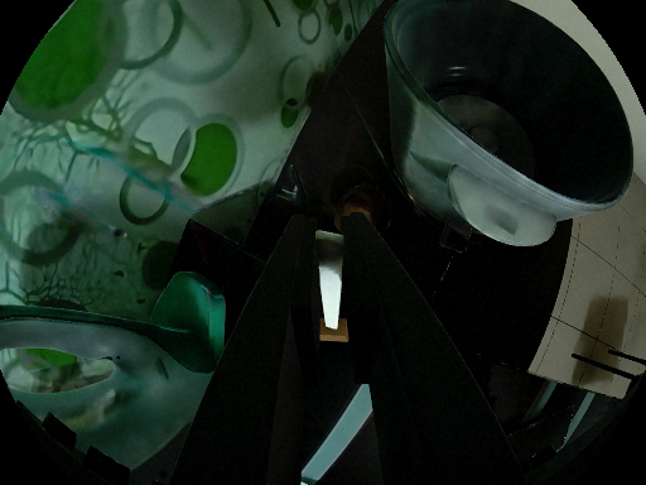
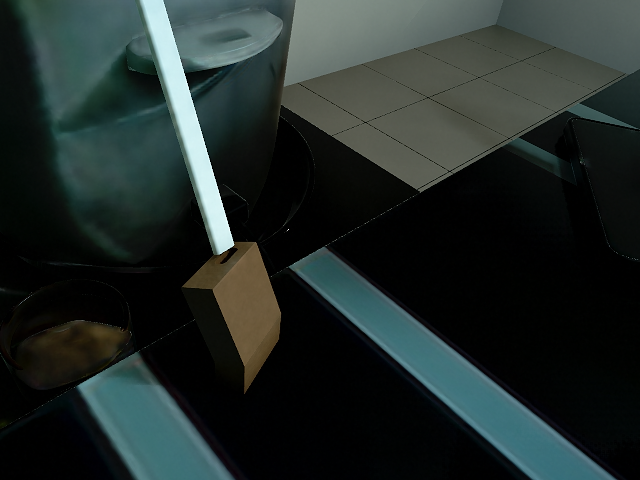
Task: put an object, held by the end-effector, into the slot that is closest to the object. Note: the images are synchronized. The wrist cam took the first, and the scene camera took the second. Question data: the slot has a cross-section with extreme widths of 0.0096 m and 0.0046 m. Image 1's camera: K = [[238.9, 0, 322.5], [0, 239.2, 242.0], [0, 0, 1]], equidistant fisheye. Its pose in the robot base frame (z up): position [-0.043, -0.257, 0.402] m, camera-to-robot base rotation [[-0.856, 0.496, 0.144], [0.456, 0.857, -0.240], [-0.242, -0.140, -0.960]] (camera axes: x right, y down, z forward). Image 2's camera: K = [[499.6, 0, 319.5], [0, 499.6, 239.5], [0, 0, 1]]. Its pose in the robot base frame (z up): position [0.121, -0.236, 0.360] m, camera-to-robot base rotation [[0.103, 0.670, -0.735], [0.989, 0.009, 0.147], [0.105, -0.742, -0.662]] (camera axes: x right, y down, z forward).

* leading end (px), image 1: [331, 325]
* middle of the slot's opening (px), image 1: [332, 325]
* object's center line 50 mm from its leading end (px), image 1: [331, 304]
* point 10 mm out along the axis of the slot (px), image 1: [330, 323]
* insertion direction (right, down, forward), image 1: [0.16, 0.51, 0.84]
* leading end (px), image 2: [224, 249]
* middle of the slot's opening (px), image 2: [226, 255]
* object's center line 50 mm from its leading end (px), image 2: [176, 92]
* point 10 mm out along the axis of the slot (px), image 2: [216, 229]
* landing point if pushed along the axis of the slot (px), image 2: [226, 256]
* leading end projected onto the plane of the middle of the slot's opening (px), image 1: [332, 326]
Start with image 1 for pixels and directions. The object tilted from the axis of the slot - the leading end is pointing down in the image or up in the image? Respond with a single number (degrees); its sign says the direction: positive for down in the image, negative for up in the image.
0
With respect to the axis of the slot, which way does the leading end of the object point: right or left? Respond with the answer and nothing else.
left
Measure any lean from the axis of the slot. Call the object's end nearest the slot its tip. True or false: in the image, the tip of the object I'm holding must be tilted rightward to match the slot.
True
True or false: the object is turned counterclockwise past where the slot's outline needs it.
False
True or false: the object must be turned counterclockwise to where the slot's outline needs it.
True
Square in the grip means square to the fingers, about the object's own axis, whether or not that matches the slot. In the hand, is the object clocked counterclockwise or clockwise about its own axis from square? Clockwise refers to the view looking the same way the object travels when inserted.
clockwise
